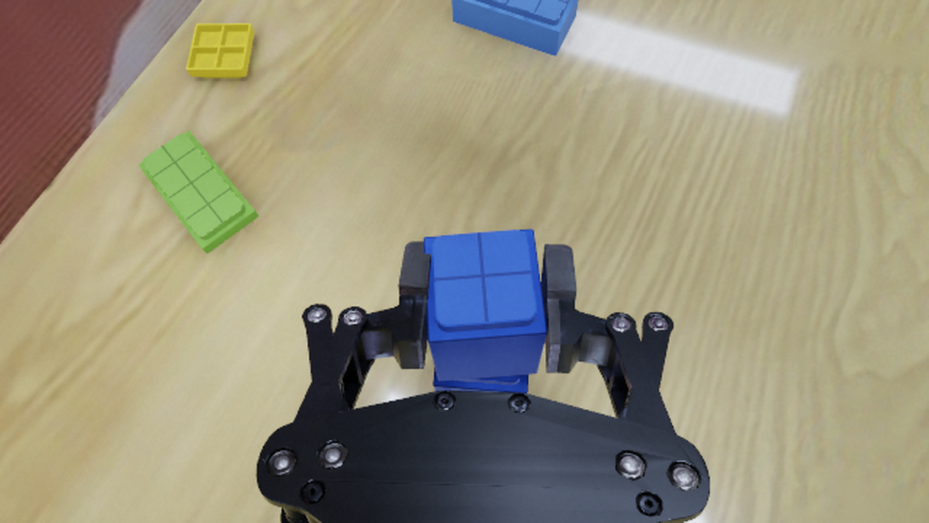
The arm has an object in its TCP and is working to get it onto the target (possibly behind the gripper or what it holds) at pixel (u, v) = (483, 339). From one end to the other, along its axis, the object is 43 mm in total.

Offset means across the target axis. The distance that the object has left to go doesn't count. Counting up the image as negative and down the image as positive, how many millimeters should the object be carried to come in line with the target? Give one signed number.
+2.3 mm
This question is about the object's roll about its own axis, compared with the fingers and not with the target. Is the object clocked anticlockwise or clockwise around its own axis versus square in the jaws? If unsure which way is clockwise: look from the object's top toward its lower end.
Anticlockwise
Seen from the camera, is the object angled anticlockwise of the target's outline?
Yes
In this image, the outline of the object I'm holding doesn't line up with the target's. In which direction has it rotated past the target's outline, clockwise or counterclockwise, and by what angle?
Counterclockwise, 9°.
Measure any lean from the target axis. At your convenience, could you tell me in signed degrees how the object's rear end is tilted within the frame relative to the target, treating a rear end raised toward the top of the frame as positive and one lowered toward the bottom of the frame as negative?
+4°
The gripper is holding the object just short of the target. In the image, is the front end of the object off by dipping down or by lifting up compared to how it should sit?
down
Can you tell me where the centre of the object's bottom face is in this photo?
(483, 330)
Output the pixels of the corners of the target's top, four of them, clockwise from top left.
(446, 297), (526, 303), (522, 383), (438, 376)
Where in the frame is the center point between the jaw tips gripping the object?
(487, 272)
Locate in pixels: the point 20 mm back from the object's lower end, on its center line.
(483, 307)
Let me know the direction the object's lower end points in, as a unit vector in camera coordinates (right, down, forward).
[0.03, 0.43, 0.90]
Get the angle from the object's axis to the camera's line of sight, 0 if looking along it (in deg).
19°
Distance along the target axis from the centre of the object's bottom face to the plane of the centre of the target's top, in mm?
Can't tell exactly from nearly end-on: about 0 to 10 mm. A side view would settle it.
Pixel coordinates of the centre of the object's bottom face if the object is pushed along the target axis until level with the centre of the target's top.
(483, 332)
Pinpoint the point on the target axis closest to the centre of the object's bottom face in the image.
(483, 337)
